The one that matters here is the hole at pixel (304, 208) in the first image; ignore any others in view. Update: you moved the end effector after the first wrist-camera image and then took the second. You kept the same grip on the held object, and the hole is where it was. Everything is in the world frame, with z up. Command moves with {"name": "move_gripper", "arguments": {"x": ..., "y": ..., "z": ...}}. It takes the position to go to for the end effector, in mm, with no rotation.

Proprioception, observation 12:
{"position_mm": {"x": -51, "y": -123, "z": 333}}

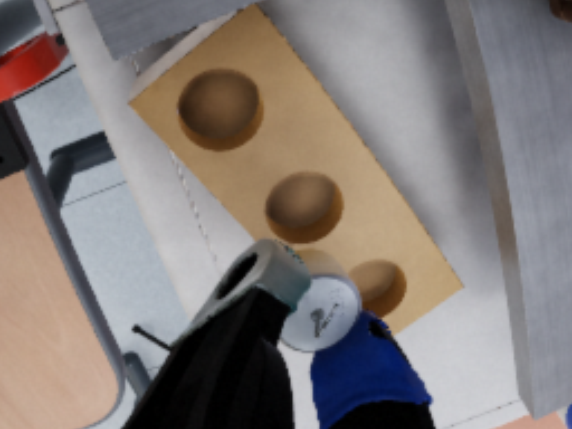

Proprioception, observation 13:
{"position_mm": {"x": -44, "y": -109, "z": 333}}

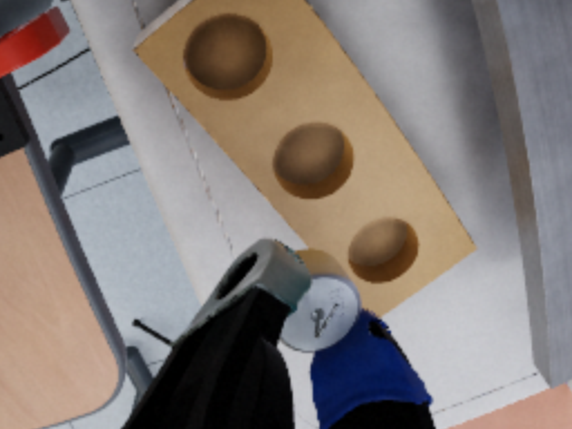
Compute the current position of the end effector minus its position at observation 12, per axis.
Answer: {"x": 7, "y": 14, "z": 0}
